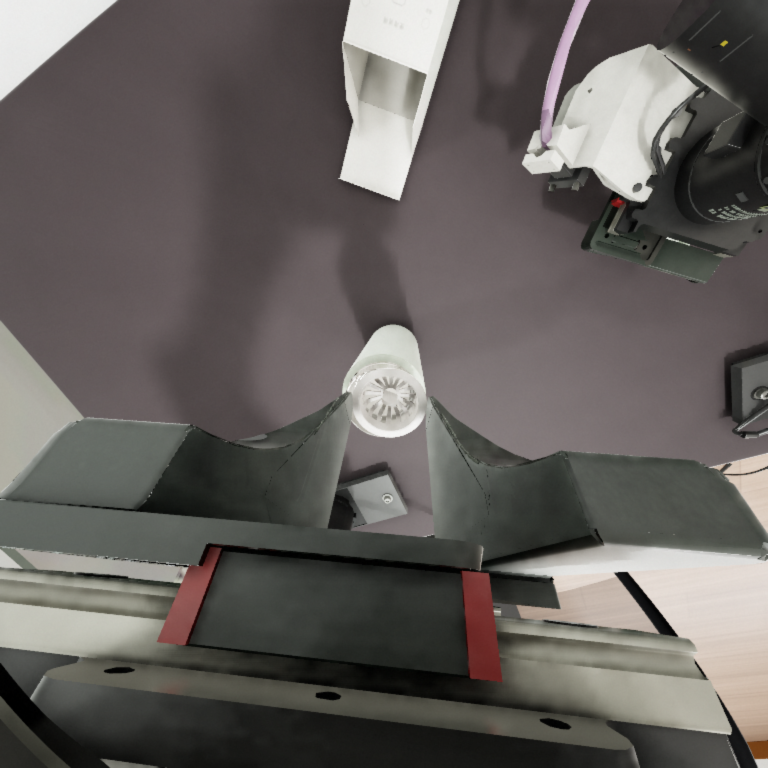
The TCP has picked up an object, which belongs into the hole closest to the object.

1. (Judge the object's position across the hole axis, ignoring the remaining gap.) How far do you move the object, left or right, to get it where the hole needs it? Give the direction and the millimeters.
4 mm left
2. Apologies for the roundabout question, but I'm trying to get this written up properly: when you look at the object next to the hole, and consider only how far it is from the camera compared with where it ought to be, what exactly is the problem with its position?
It's too close to the camera
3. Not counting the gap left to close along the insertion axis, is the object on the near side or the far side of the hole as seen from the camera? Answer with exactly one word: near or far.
near
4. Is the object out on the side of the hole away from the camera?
No
